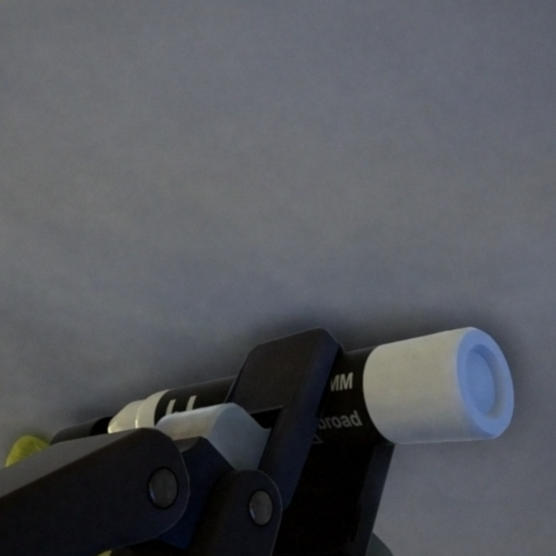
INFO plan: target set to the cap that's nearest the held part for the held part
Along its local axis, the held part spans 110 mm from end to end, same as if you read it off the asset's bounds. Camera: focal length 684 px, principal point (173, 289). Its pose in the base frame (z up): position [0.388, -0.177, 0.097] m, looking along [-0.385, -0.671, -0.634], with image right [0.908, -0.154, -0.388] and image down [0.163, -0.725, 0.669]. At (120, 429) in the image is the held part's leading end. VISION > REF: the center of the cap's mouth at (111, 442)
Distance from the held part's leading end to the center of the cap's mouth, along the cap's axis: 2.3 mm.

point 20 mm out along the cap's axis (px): (150, 427)
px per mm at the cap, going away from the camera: 3.0
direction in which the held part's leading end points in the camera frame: [-0.61, 0.23, 0.76]
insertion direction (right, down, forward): [-0.58, 0.36, 0.73]
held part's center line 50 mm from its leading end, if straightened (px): (232, 385)
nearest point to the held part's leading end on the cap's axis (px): (116, 440)
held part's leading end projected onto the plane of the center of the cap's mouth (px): (115, 431)
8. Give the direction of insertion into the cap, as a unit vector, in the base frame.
[-0.75, -0.66, 0.00]
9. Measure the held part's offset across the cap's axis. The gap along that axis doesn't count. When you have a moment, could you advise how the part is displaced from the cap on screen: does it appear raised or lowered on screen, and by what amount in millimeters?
Raised, 2.4 mm
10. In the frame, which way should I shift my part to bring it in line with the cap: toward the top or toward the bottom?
bottom
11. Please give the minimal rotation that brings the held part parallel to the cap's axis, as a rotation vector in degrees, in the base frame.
[-4, 4, 5]
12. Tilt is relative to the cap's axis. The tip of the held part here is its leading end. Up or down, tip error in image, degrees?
Up 8°
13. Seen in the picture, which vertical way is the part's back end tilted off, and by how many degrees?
Down, 8°
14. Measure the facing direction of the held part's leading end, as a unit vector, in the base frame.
[-0.81, -0.58, -0.09]
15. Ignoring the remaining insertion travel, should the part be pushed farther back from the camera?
No.
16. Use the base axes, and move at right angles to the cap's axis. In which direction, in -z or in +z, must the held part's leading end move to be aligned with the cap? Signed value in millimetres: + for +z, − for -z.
3.4
